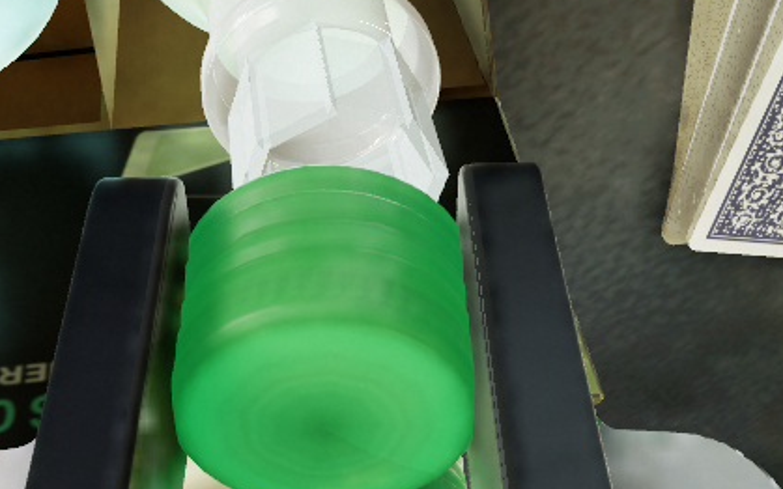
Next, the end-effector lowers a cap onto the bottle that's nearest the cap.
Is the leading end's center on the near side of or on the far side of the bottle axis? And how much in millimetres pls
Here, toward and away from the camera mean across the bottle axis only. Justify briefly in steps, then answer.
Leading end at [327, 259], bottle at [341, 190]
Gap along the axis ≈ 7.0 mm
Pushed straight on, it lands at [318, 208]
Its miss has a component of 13.8 px to the far side
Scale that way ≈ 8.13 px/mm
Offset = 13.8 / 8.13 = 1.7 mm
=> far side, 1.7 mm
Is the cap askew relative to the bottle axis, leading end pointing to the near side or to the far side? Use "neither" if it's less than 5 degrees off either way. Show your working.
If it were straight, the cap would be seen about 43° from end-on
It's seen about 45° from end-on
Its rear end leans 45 - 43 = 2° to the far side, so its leading end points to the near side
=> neither
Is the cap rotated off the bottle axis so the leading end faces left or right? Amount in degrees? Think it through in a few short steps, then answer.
Leading end at [327, 259]
10 mm back along its center line: [326, 345]
If it were straight, that would be at [340, 340]
The difference has a component of 14.6 px left
At about 12.04 px/mm, that's 14.6 / 12.04 = 1.2 mm
Its rear end leans asin(1.2 / 10) = 7° that way, so its leading end points right
=> right, 7 degrees
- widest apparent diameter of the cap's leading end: 278 px
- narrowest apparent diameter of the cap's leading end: 198 px
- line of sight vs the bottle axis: 40 degrees
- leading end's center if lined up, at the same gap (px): [350, 240]
